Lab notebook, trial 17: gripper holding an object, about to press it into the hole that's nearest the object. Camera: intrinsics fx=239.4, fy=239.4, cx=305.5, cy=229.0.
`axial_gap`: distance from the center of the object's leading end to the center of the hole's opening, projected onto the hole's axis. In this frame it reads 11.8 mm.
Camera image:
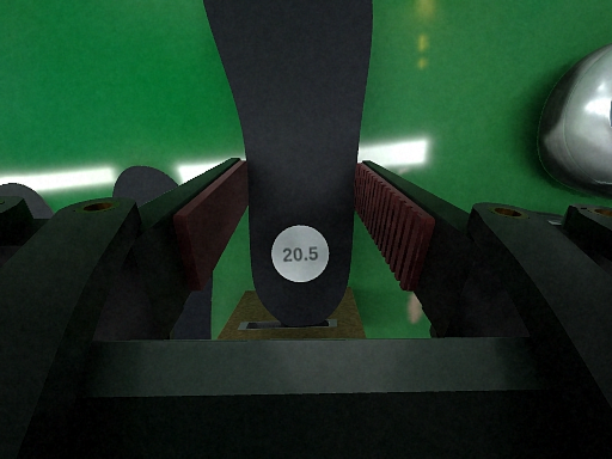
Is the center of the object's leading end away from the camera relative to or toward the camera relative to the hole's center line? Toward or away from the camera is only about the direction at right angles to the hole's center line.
toward
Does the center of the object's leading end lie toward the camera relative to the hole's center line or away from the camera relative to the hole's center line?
toward
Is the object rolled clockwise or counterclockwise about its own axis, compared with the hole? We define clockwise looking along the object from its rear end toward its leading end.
counterclockwise
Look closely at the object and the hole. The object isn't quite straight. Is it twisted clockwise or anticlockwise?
anticlockwise
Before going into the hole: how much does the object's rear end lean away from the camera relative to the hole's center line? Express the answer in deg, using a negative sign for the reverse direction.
5
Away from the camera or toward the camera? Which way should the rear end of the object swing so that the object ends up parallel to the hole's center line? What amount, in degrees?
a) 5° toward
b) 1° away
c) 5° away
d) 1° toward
a
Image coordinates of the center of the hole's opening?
[287, 324]
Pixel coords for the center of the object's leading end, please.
[304, 323]
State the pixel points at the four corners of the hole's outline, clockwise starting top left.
[248, 322], [328, 319], [329, 326], [245, 329]
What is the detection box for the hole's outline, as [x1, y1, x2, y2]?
[245, 319, 329, 329]
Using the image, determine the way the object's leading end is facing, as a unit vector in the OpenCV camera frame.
[0.07, 0.99, 0.15]
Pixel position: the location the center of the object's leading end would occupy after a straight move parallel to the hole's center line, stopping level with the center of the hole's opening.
[306, 342]
